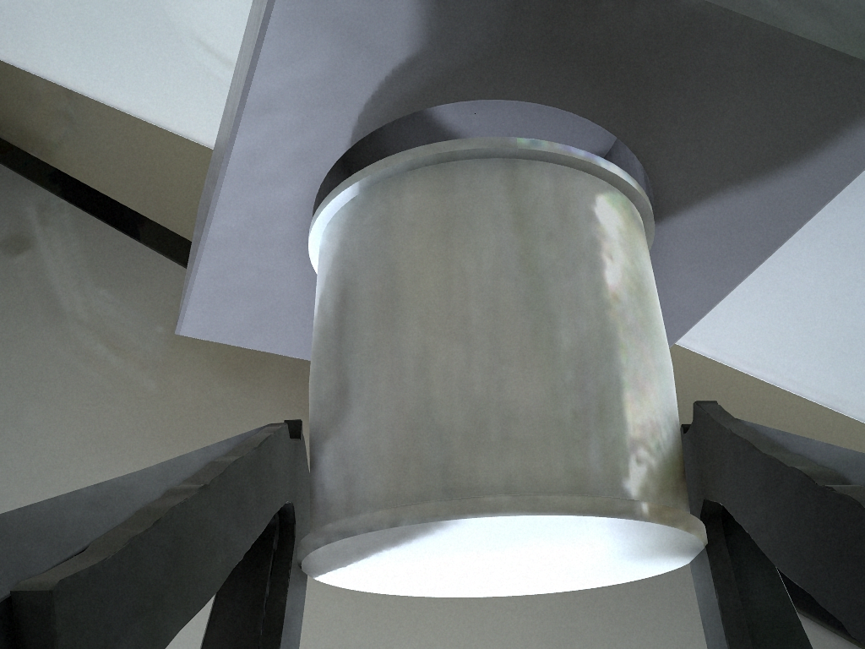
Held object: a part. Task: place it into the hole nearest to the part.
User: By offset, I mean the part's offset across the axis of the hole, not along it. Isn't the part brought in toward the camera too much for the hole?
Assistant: Yes

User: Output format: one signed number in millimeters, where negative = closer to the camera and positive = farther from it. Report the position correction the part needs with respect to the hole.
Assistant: 8

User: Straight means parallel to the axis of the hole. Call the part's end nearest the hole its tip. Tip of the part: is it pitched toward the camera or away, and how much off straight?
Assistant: Toward, 9°

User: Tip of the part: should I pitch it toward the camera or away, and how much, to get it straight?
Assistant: Away, 9°
